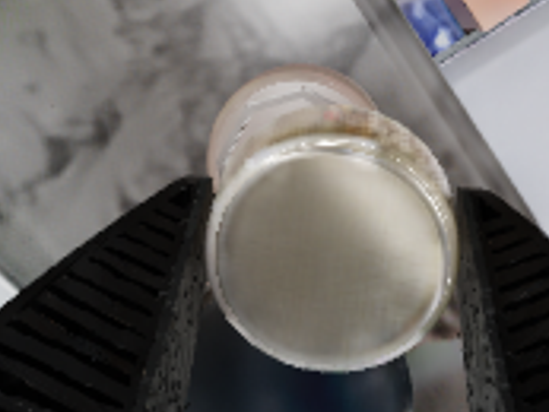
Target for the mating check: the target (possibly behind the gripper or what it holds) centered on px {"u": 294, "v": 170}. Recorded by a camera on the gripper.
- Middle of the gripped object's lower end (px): (333, 214)
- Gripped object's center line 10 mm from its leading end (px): (332, 247)
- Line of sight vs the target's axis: 8.5°
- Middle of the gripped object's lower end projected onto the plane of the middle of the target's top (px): (337, 173)

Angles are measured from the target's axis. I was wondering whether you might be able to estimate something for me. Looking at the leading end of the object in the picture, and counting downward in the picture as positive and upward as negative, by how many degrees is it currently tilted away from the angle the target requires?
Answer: -15.9°

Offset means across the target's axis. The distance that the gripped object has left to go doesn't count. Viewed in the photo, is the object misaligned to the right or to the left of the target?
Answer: Right

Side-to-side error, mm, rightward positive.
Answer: 7.8 mm

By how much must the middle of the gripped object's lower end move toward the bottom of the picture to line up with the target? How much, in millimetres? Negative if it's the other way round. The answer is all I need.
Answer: -0.5

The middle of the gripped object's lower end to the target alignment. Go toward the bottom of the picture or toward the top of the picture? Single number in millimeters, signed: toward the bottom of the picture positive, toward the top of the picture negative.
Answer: -0.5
